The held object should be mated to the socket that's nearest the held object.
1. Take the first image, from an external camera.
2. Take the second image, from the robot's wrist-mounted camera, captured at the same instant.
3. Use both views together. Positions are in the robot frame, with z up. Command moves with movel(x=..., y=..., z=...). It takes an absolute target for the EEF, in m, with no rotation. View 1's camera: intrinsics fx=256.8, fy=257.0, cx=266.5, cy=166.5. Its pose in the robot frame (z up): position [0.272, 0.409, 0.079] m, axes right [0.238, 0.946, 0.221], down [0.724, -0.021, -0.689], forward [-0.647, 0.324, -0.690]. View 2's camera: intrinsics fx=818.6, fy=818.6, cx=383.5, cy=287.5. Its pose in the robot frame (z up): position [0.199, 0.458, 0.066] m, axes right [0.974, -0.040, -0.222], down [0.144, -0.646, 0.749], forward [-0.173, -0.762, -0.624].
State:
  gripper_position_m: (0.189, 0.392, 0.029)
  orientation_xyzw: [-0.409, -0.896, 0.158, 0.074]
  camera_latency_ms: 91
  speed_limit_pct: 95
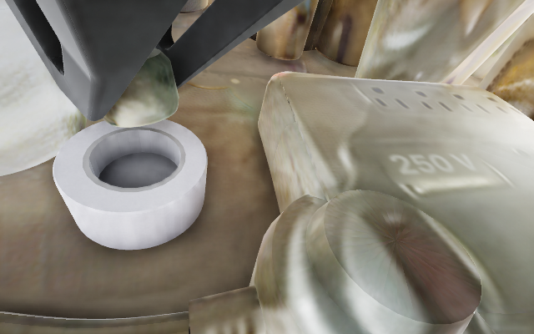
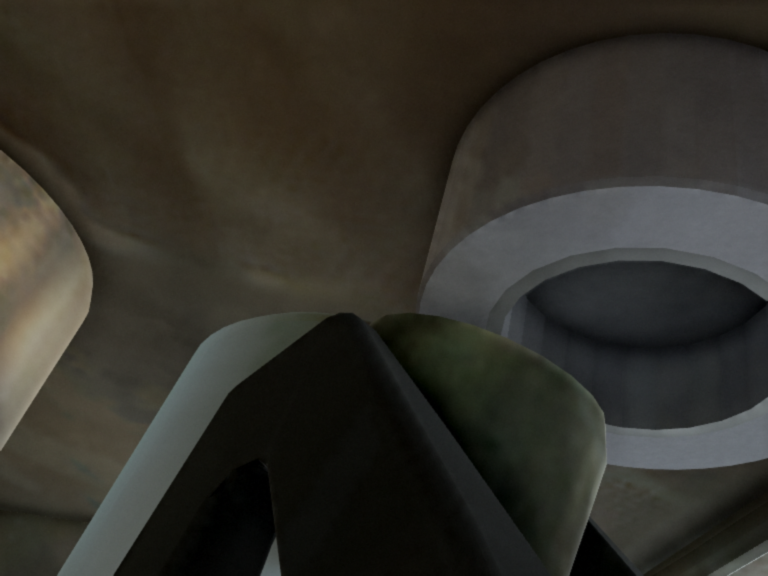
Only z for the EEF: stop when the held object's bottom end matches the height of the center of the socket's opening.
movel(x=0.189, y=0.392, z=0.022)
